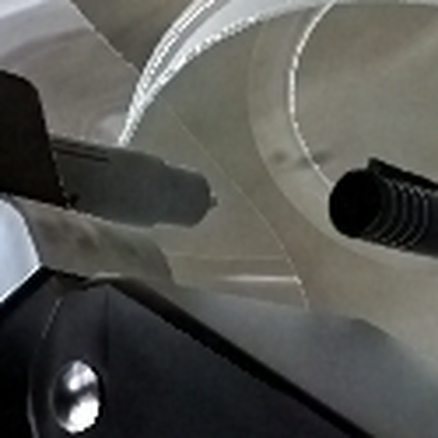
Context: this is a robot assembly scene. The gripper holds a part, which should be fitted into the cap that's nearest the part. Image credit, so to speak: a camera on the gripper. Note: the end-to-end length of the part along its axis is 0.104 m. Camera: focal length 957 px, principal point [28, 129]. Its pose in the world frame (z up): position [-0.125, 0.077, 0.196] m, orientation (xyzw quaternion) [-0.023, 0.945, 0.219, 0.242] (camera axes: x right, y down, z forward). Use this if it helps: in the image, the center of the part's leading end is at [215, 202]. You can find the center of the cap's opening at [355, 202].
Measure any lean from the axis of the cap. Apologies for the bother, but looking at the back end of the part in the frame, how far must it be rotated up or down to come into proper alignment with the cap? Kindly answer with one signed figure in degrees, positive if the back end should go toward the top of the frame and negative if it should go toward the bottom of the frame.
+3°
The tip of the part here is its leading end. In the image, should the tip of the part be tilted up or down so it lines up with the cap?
down
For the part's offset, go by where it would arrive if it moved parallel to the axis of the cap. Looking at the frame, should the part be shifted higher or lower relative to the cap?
Higher
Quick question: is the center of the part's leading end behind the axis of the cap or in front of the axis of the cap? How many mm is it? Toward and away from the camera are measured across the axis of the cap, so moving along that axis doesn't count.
3 mm in front
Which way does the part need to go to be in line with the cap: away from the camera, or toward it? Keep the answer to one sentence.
It needs to go away from the camera.
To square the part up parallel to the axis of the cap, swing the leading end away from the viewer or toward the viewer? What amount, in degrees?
10° toward
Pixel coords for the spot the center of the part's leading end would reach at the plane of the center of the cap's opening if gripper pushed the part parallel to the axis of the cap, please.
[357, 240]
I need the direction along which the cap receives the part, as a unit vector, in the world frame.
[-0.53, 0.48, -0.70]
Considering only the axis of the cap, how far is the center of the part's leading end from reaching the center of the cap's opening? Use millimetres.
34 mm
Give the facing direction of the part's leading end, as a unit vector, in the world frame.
[-0.38, 0.46, -0.80]
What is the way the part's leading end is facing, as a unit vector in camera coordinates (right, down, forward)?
[0.74, 0.15, 0.65]
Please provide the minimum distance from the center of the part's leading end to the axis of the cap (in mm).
7
